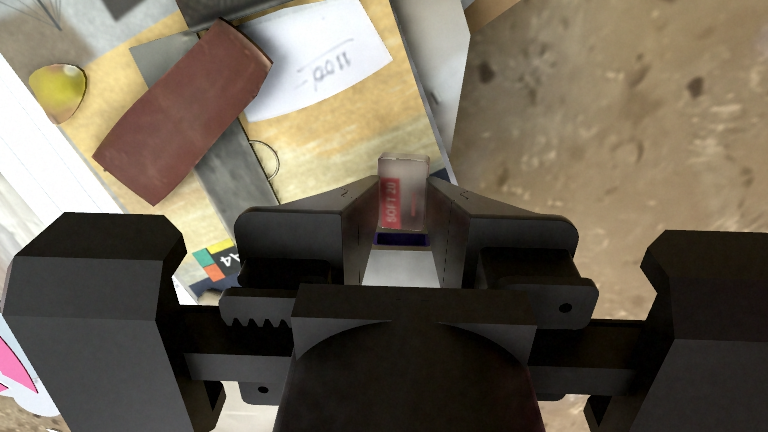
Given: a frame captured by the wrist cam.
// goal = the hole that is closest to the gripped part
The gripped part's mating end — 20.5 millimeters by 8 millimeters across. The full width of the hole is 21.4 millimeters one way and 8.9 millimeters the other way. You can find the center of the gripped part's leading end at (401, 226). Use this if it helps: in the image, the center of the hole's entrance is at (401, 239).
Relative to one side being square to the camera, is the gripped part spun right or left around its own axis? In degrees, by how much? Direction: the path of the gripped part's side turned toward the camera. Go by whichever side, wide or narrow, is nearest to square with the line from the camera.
left, 7 deg
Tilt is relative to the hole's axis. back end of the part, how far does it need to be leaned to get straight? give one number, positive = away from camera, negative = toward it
-5°
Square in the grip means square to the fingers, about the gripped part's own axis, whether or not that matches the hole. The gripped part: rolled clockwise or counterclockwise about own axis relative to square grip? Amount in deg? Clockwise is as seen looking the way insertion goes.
clockwise, 8 deg
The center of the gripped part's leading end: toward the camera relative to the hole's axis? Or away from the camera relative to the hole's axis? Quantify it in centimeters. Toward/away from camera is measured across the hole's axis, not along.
0.0 cm
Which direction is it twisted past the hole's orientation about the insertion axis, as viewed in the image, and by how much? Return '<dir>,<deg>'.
clockwise,8
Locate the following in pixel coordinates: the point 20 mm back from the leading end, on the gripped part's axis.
(403, 182)
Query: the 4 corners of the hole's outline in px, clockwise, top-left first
(377, 233), (425, 234), (426, 245), (376, 244)
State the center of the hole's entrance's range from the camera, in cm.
20.6 cm
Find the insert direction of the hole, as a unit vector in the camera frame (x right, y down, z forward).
[-0.02, 0.86, 0.52]
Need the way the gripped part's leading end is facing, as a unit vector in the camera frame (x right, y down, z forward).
[-0.02, 0.90, 0.44]
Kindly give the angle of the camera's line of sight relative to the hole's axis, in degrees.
56 deg
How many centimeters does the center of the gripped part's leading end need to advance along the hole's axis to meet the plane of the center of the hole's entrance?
0.7 cm
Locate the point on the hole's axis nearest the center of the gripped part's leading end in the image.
(402, 226)
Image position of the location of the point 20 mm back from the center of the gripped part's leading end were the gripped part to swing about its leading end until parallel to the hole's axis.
(403, 184)
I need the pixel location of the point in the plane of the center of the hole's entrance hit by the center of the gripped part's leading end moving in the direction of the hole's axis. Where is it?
(401, 239)
